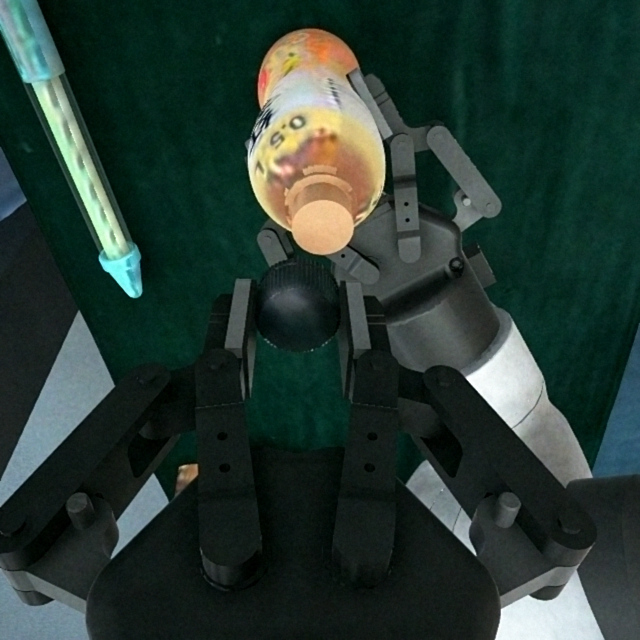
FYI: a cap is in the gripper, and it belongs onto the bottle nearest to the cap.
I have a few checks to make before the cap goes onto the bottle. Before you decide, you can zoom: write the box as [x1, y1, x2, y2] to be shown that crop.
[210, 150, 400, 340]
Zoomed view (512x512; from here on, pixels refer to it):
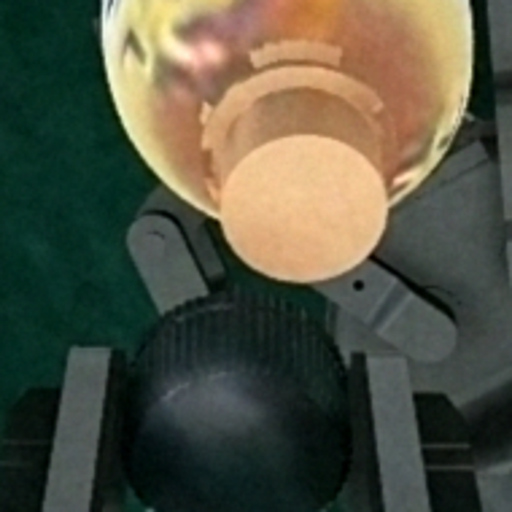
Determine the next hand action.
Swing the cap's back end 4° away from the camera, pivoting on its leading end. Shift the cap 10.6 mm right and 7.0 mm toward the camera. Then push it straight on.
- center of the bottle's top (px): (303, 211)
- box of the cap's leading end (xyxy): [124, 289, 349, 478]
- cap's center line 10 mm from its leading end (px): (237, 430)
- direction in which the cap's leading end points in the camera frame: [-0.03, -0.58, 0.82]
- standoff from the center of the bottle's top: 33.3 mm
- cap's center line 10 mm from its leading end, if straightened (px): (237, 434)
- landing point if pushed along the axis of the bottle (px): (234, 255)
